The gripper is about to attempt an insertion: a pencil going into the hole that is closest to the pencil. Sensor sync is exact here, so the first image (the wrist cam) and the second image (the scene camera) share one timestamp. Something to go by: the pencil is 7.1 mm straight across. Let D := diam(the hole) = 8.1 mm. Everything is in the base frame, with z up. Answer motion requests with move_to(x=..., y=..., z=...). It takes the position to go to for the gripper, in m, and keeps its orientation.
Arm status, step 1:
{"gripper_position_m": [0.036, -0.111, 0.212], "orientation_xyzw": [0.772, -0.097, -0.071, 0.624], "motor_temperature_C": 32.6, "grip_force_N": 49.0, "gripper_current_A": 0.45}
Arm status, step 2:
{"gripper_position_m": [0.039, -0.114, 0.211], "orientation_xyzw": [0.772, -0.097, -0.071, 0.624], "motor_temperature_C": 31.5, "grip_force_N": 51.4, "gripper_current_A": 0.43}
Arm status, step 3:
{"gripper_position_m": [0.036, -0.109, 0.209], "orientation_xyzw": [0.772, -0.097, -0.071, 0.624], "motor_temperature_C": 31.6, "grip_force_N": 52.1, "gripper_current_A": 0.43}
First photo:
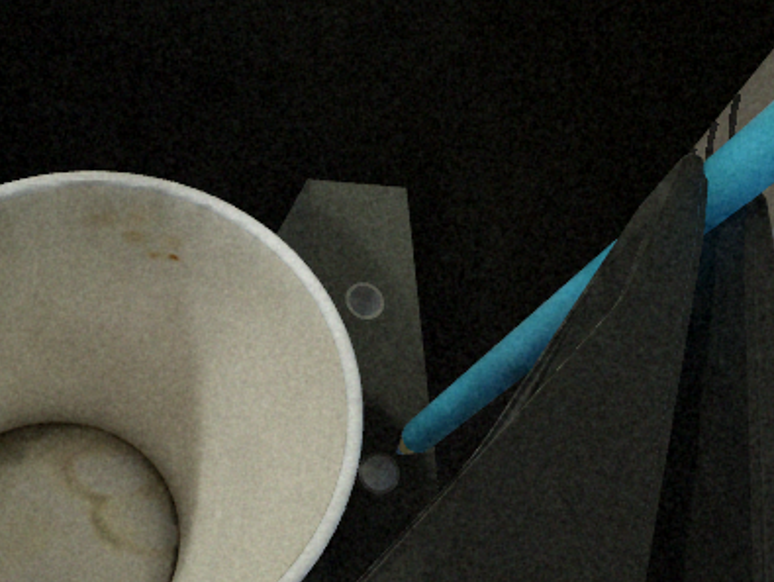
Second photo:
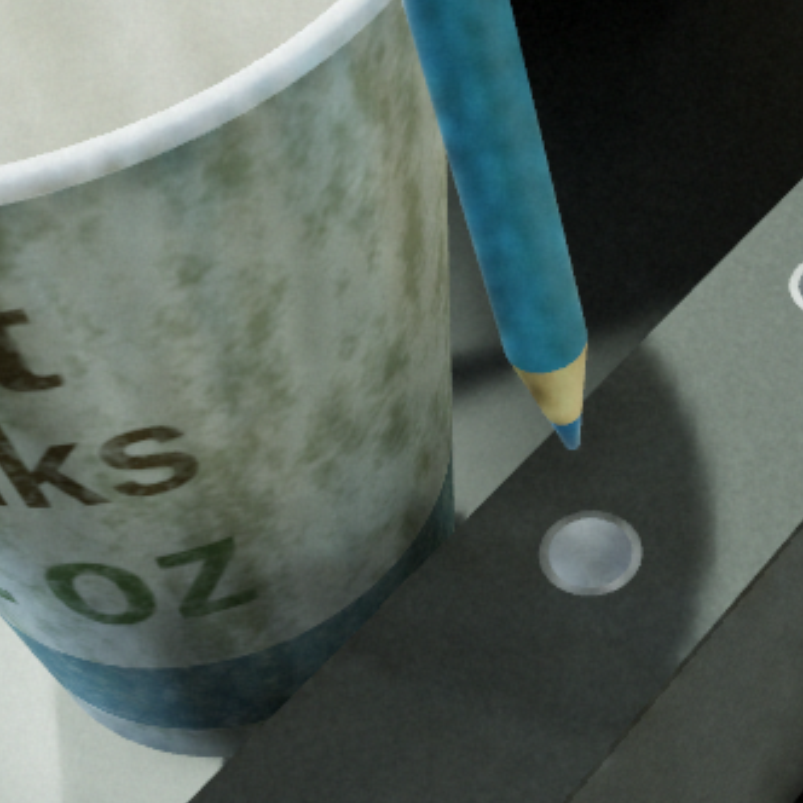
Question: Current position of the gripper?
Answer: [0.036, -0.109, 0.209]

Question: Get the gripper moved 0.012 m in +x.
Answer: move_to(x=0.048, y=-0.109, z=0.209)

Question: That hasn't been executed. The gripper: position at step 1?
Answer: [0.036, -0.111, 0.212]
